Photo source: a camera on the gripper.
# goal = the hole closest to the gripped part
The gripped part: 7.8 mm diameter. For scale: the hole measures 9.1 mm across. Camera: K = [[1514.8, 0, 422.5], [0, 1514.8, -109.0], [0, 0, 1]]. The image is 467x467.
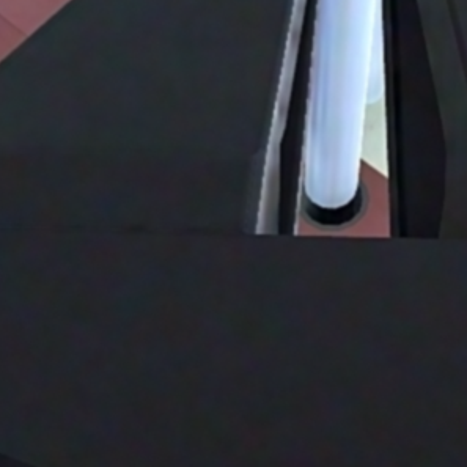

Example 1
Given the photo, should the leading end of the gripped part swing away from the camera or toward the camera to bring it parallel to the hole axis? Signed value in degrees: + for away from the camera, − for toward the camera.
-5
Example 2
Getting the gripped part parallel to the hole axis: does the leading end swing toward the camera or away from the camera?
Toward
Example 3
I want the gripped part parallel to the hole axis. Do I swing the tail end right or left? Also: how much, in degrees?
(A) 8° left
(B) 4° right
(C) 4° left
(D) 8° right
C
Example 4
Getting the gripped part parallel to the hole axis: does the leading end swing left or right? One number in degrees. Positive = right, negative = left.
+4
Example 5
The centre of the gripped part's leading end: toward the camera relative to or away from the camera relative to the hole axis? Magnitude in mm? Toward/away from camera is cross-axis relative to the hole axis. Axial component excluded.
0 mm
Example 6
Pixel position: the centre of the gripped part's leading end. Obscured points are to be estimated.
(330, 185)
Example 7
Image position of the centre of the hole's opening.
(332, 199)
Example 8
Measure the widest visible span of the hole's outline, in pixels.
60
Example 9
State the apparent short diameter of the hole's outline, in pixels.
51
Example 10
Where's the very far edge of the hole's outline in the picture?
(331, 173)
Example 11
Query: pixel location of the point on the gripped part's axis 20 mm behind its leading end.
(335, 114)
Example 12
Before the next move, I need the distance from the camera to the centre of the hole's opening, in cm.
23.0 cm
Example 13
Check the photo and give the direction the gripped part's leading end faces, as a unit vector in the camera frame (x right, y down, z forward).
[-0.08, 0.64, 0.77]
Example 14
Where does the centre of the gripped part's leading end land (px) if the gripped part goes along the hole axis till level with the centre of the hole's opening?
(331, 198)
